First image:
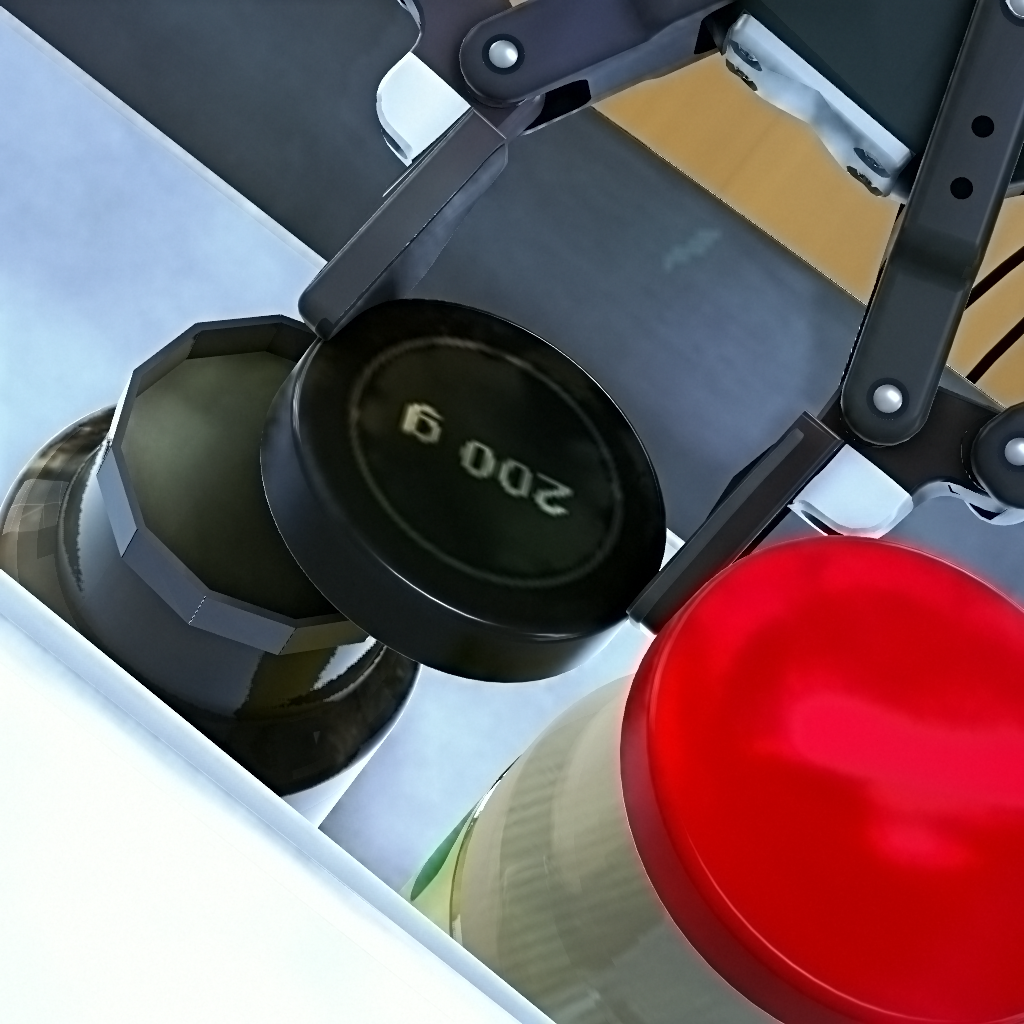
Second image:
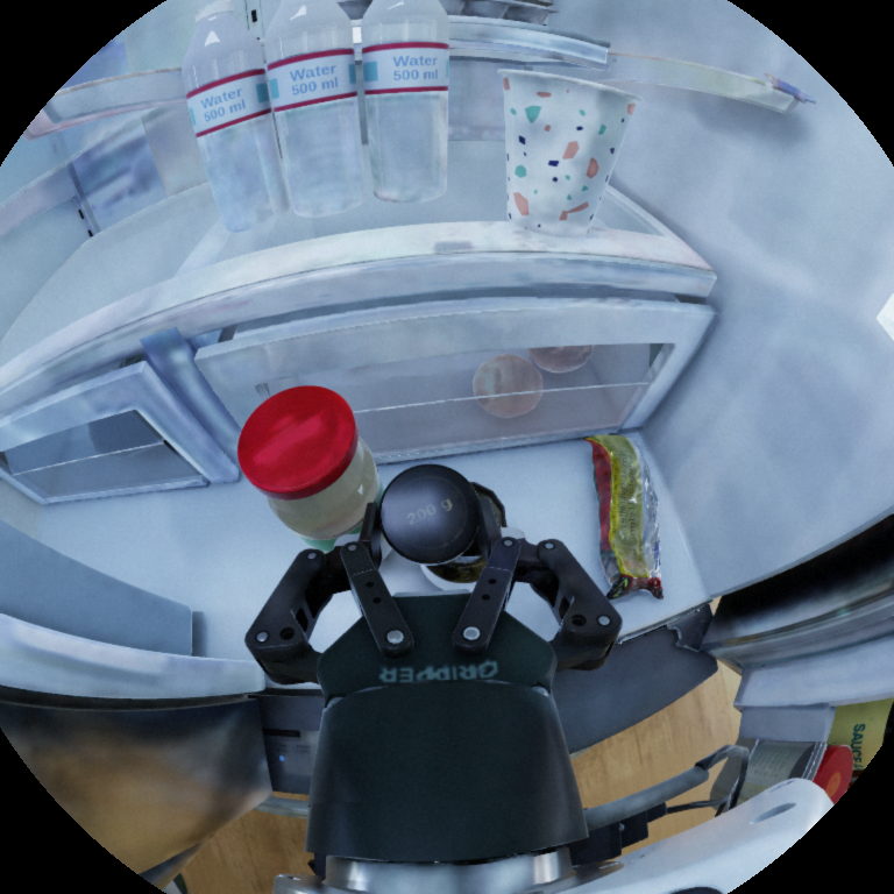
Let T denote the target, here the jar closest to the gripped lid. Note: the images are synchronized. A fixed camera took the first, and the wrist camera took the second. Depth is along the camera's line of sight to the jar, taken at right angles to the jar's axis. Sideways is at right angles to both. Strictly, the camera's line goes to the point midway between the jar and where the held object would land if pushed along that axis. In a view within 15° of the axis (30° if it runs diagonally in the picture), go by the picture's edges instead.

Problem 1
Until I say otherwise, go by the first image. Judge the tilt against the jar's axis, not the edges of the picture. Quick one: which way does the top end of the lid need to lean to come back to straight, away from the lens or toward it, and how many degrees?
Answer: Toward the lens, 10°
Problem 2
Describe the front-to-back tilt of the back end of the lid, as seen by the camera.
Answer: Leaning away from the camera
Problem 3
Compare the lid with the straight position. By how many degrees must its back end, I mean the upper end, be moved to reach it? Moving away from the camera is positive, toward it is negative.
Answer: -10°
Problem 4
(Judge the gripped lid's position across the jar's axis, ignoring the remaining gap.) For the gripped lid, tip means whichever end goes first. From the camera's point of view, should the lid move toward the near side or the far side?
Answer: Toward the far side.
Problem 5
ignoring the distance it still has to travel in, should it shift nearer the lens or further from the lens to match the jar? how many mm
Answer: further from the lens, 1 mm
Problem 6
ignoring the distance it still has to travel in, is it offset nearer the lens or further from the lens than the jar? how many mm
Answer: nearer the lens, 1 mm
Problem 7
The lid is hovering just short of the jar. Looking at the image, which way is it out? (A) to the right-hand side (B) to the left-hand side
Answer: A
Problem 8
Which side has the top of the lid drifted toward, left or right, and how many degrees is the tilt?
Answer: Right, 2°
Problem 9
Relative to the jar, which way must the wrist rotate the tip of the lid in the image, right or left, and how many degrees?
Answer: Right, 2 degrees
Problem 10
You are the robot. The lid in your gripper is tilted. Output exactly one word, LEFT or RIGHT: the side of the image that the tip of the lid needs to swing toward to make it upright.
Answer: RIGHT
